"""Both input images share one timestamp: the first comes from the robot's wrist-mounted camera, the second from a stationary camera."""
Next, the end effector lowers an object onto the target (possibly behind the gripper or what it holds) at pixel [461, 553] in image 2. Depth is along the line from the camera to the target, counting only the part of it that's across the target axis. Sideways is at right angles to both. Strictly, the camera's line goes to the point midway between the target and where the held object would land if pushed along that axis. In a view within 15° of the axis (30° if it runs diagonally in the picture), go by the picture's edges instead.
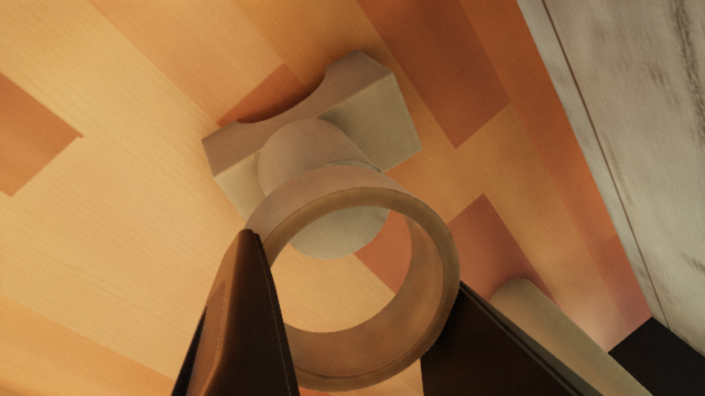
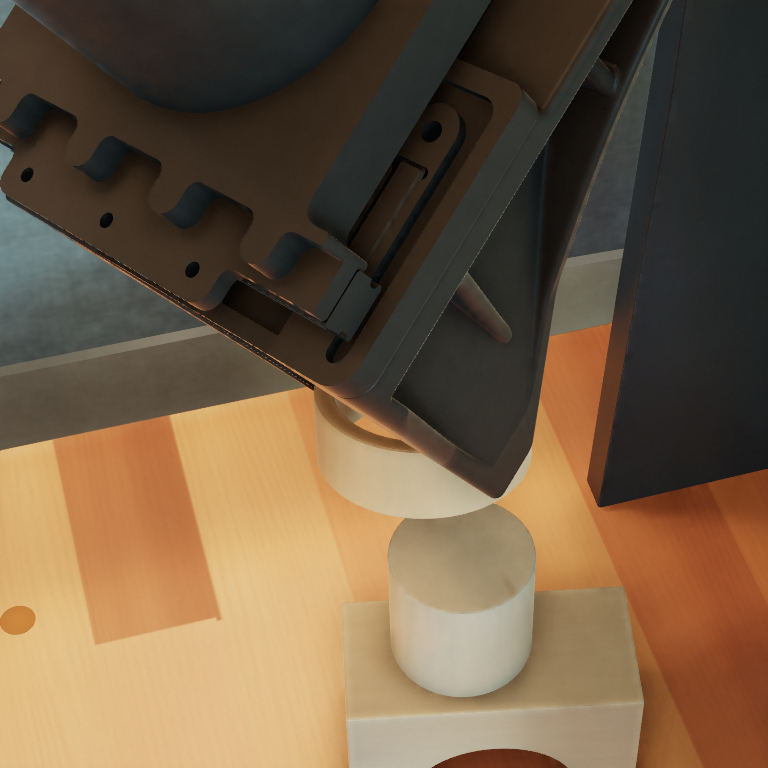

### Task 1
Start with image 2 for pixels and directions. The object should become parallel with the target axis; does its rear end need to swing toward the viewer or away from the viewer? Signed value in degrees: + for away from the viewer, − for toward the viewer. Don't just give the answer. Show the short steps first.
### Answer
If it were straight, the object would be seen about 41° from end-on
It's seen about 53° from end-on
Its rear end leans 53 - 41 = 12° away from the viewer, so its leading end points toward the viewer
=> -12
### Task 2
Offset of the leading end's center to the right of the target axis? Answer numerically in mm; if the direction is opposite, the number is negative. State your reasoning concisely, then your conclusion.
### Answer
Leading end at (424, 453), target at (461, 553)
Gap along the axis ≈ 22.3 mm
Pushed straight on, it lands at (425, 528)
Its miss has a component of 36.2 px to the left
Scale that way ≈ 5.14 px/mm
Offset = 36.2 / 5.14 = 7.0 mm
=> -7.0
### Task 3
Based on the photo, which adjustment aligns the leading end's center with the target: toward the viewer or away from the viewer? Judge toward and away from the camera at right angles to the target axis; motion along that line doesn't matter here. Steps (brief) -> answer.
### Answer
Image 2: leading end at (424, 453), target at (461, 553)
Image 1: leading end at (335, 260), target at (339, 212)
Let g be the gap along the axis, d the offset away from image 2's camera, and s the offset to the right in image 2
s ≈ -7.0 mm
In image 2 it looks 18.7 mm out along the axis: 0.62 g + 0.79 d + 0.01 s = 18.7
In image 1 it looks 7.7 mm out along the axis: 0.6 g - 0.79 d + 0.11 s = 7.7
Solving: g = 22.3 mm, d = 6.2 mm
=> toward
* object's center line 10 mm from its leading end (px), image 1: (349, 283)
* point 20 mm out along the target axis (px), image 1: (370, 258)
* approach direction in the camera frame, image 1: [-0.36, -0.47, 0.80]
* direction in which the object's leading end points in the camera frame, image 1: [-0.29, -0.30, 0.91]
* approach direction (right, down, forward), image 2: [0.03, 0.68, 0.73]
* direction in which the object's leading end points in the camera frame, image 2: [0.02, 0.82, 0.57]
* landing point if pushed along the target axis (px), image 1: (304, 207)
